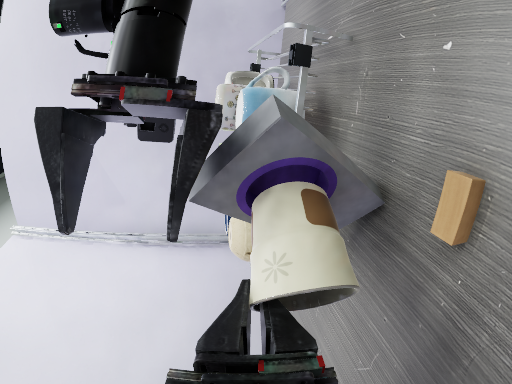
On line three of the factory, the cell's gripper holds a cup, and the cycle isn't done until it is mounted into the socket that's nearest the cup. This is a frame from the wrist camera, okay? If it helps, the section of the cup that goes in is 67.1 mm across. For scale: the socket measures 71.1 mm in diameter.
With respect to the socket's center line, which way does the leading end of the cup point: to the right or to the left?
right
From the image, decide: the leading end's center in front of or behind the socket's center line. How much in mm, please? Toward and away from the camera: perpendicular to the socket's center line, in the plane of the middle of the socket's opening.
6 mm behind
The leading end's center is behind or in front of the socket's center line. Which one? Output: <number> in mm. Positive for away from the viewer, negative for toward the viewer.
+6
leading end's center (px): (290, 203)
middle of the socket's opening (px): (287, 194)
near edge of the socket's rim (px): (280, 166)
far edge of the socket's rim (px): (293, 214)
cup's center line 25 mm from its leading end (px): (294, 229)
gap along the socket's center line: 6 mm
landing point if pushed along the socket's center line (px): (288, 198)
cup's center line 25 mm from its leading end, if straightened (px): (296, 229)
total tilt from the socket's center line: 4.1°
